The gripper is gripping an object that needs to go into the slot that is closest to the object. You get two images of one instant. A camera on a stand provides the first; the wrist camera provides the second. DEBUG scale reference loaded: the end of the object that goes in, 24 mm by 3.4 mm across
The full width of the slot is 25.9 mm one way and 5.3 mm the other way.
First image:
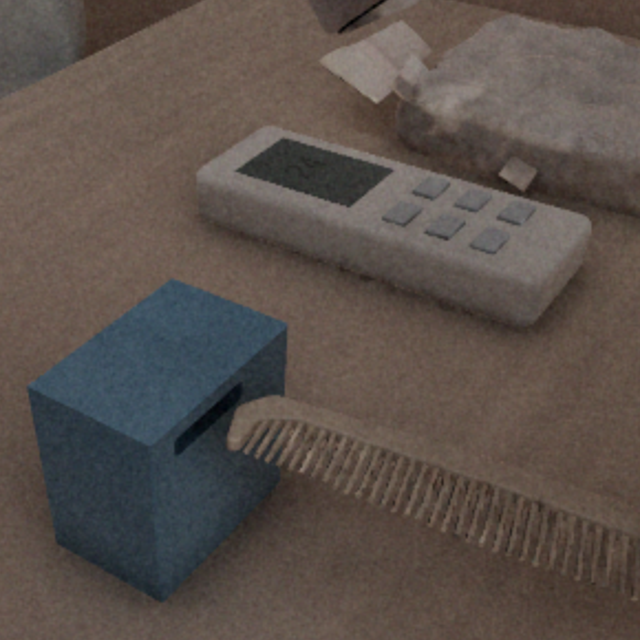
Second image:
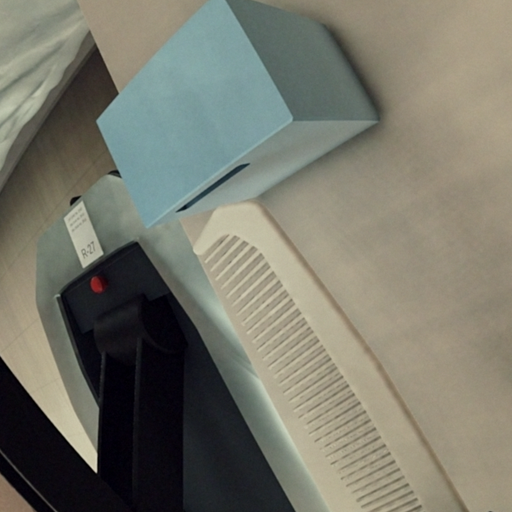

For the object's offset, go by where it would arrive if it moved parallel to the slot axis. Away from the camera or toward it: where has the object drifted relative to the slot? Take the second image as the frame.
Toward it
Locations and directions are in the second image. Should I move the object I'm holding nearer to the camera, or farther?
I should move it farther.
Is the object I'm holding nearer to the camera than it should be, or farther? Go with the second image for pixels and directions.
It's nearer than it should be.
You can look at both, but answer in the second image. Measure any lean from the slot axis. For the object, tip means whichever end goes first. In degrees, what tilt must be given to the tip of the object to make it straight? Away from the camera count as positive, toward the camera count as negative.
-3°
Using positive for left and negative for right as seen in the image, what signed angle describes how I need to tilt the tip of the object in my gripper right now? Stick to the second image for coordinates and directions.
-5°
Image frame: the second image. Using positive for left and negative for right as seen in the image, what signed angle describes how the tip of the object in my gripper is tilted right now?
5°
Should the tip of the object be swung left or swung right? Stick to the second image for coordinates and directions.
It should be swung right.
